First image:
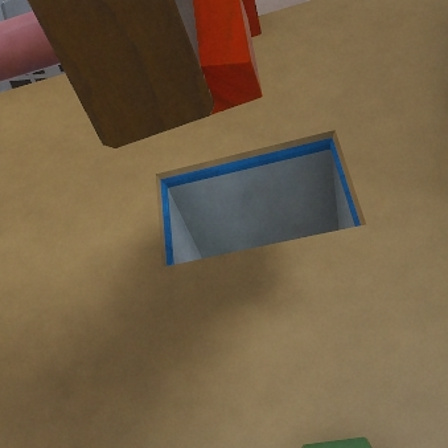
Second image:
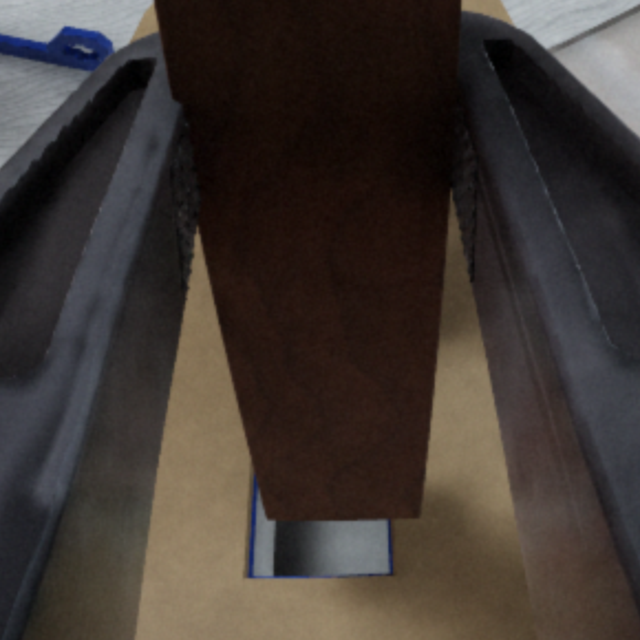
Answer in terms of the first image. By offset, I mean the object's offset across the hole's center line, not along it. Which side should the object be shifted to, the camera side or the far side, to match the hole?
The far side, 5 mm.
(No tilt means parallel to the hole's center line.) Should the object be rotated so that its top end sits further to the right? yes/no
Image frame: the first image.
yes
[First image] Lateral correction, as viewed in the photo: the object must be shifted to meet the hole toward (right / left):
Right
